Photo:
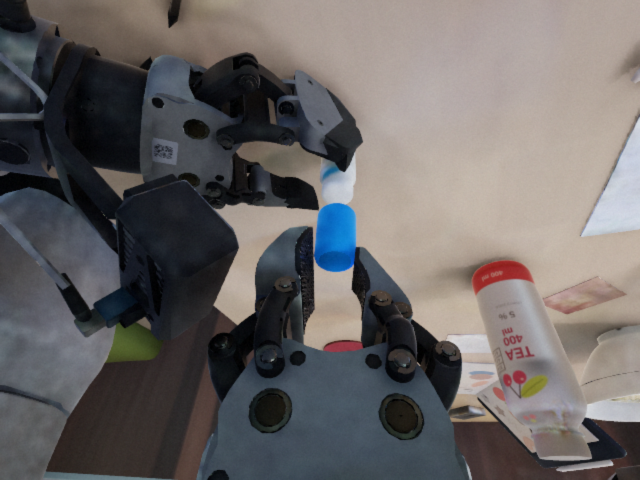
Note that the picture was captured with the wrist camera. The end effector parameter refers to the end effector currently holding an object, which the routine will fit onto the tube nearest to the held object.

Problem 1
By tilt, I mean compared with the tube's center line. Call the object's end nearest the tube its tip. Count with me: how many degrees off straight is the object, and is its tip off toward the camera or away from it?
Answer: 2.9 degrees, away from the camera.
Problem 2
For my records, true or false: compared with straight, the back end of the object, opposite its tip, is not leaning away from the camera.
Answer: True
